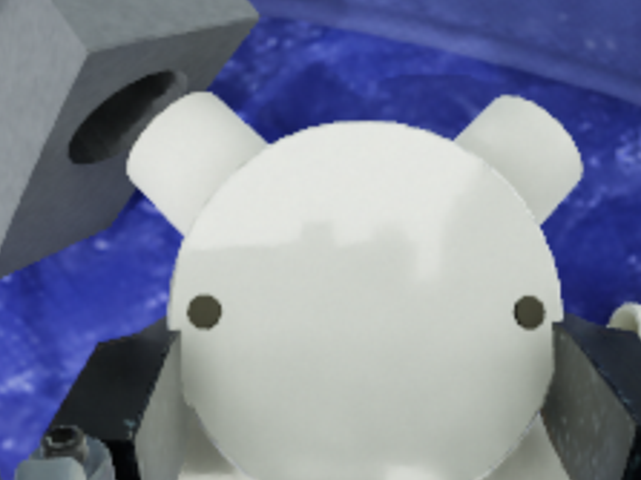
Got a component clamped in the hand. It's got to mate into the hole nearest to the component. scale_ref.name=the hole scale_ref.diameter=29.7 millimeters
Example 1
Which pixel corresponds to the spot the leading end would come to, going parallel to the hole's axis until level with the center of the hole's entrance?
(150, 107)
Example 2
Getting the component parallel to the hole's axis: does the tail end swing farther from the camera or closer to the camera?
farther
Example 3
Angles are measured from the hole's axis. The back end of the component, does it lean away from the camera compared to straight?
No
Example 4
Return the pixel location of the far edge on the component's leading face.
(183, 153)
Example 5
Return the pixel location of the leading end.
(171, 135)
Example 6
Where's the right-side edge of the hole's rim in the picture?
(187, 77)
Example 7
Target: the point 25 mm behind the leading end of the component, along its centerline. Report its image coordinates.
(253, 217)
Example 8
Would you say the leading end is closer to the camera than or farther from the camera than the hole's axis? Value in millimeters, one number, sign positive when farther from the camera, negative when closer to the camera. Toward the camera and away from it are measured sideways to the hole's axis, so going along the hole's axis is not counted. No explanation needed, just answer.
+1.6
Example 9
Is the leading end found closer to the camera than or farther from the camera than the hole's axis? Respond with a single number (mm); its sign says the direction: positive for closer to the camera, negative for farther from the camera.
-1.6
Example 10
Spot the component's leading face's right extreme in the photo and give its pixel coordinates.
(214, 95)
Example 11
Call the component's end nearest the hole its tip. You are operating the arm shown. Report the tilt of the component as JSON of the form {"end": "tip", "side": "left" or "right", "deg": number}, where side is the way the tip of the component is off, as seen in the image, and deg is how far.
{"end": "tip", "side": "left", "deg": 8}
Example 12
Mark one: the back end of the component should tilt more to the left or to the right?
left
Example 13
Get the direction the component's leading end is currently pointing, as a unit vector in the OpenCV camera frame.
[-0.70, -0.70, 0.12]
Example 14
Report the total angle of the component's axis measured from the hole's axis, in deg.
10
